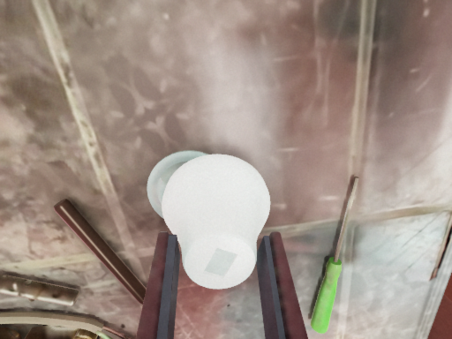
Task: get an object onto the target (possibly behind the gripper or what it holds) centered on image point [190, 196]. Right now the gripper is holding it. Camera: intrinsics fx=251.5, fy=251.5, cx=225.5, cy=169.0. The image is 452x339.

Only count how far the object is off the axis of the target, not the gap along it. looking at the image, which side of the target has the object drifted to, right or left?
right

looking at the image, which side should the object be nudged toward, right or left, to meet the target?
left

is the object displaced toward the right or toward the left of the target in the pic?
toward the right
